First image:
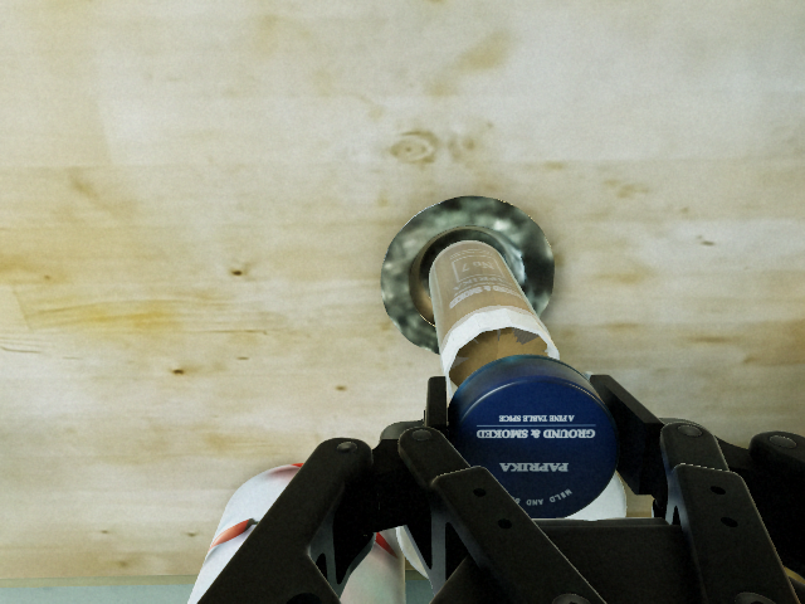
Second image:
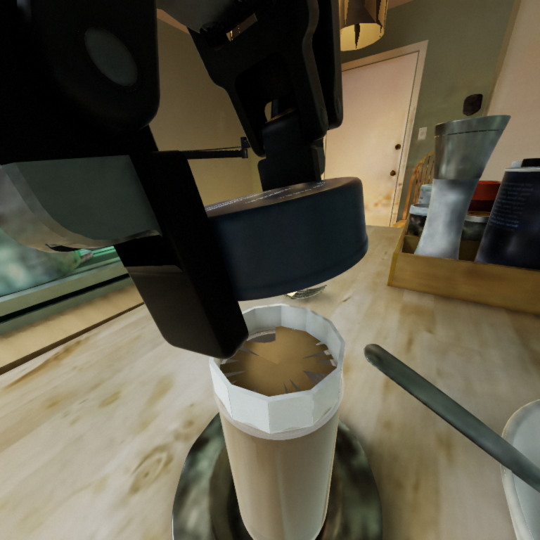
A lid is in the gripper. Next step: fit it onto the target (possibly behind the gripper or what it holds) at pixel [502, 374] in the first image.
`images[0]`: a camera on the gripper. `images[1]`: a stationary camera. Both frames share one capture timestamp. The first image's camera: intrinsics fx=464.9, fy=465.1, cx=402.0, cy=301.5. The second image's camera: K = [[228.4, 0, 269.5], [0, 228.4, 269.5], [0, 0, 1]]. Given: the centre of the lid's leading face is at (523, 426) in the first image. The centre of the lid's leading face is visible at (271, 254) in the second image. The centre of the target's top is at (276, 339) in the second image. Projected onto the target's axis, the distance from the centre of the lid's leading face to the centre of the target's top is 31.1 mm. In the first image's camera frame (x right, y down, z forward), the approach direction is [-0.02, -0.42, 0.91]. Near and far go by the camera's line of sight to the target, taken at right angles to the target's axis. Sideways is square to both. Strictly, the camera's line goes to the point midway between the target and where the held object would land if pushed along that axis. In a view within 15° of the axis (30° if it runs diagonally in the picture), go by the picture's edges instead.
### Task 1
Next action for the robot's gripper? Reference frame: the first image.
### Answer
Swing the lid's rear end 10° away from the camera, pivoting on its leading end. Then slide it straight on.
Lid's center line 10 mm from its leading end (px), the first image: (529, 443)
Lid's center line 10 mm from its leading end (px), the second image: (263, 220)
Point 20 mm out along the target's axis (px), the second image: (274, 288)
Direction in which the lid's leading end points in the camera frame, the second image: [0.21, 0.91, 0.37]
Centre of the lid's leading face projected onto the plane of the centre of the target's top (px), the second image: (275, 339)
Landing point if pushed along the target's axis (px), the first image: (503, 373)

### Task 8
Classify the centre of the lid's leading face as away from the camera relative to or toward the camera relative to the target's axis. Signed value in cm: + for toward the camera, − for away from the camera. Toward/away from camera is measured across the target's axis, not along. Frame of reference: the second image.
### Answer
0.0

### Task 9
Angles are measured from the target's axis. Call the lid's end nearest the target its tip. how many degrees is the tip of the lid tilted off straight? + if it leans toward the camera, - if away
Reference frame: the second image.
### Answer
+2°

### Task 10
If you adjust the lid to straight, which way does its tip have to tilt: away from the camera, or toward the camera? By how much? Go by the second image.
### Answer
Away from the camera, 2 degrees
